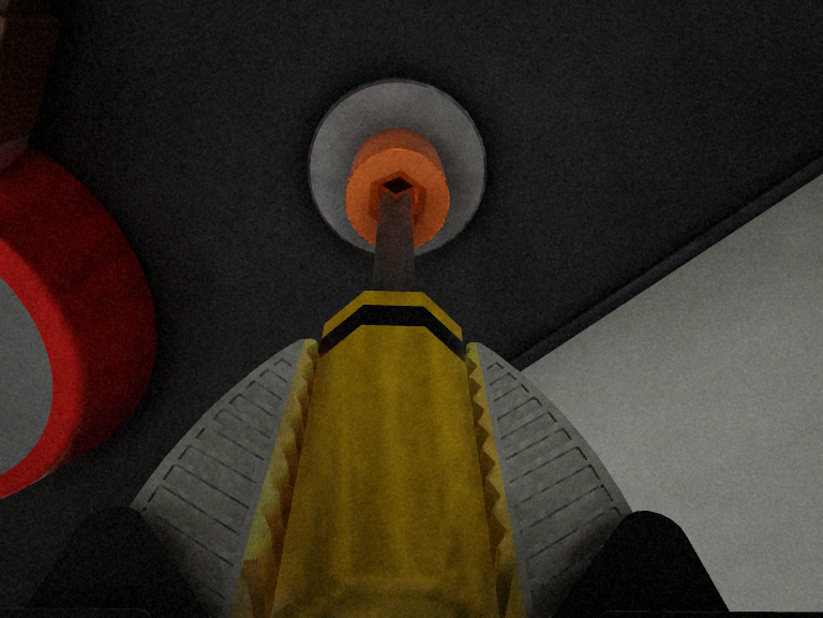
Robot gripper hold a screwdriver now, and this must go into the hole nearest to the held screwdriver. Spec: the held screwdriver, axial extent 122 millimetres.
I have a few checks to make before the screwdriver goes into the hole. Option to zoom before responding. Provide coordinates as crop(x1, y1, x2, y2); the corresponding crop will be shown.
crop(330, 140, 450, 260)
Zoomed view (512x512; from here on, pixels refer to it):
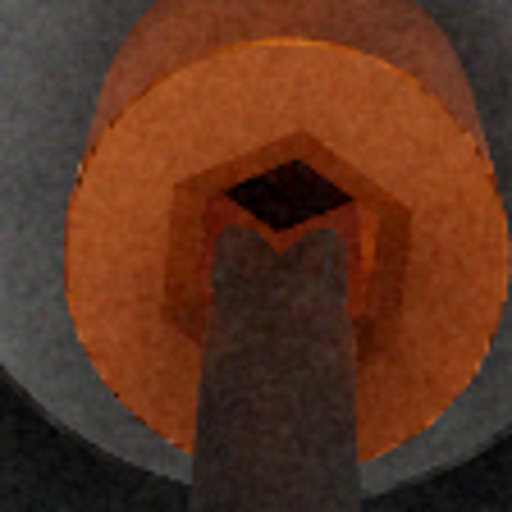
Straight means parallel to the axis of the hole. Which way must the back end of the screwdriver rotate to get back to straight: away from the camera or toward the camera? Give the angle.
Toward the camera, 7°
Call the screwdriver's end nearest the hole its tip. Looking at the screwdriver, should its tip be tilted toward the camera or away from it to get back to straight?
away
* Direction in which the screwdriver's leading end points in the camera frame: [-0.01, -0.53, 0.85]
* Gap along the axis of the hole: 0.002 m
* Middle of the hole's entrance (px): (286, 265)
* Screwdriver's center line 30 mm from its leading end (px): (274, 500)
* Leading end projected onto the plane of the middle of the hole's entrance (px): (280, 267)
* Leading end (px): (280, 275)
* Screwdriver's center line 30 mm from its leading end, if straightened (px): (278, 432)
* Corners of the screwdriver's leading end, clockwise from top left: (220, 215), (343, 220), (338, 333), (218, 329)
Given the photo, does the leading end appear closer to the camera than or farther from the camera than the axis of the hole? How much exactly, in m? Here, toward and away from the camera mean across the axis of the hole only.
0.000 m
